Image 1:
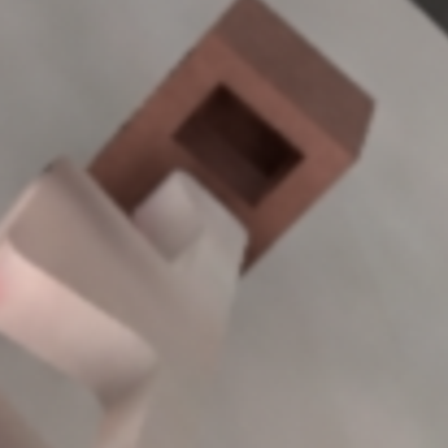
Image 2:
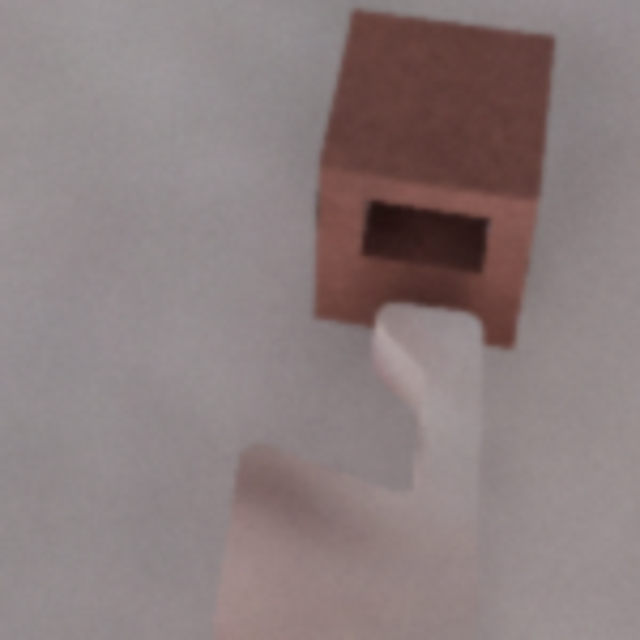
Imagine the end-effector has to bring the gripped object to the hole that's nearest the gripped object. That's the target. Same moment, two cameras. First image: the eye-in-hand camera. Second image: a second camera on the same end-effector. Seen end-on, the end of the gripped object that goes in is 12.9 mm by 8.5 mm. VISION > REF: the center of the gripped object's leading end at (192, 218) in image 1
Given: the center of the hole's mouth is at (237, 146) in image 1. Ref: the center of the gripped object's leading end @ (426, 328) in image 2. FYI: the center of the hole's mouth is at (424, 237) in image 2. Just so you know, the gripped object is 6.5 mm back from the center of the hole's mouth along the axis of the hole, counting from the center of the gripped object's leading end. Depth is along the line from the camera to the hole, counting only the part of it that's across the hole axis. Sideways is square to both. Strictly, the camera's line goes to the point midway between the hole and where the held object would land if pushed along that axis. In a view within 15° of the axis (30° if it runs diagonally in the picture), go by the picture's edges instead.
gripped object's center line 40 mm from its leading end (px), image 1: (144, 359)
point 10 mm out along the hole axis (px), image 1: (223, 170)
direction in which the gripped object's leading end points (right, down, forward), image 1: [0.14, -0.31, 0.94]
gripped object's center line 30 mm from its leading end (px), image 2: (414, 545)
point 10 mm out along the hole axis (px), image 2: (413, 303)
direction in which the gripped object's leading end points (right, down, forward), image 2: [0.10, -0.63, 0.77]
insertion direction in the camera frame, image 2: [0.18, -0.67, 0.72]
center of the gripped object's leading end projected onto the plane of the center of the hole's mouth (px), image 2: (432, 286)
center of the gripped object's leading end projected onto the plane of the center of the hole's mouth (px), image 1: (202, 201)
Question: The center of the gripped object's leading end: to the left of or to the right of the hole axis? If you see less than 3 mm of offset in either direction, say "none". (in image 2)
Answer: none
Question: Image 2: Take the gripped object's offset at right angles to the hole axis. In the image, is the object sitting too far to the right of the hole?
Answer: Yes
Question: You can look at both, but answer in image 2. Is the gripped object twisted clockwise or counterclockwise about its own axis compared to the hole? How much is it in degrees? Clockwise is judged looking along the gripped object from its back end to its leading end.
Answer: clockwise, 3°
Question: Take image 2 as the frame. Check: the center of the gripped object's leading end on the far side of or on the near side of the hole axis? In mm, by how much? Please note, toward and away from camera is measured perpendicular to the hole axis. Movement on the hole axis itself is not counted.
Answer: far side, 9.6 mm
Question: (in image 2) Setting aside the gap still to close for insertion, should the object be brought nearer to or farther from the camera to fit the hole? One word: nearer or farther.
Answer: nearer
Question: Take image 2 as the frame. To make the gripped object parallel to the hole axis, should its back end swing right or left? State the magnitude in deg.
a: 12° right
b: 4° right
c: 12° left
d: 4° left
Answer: d
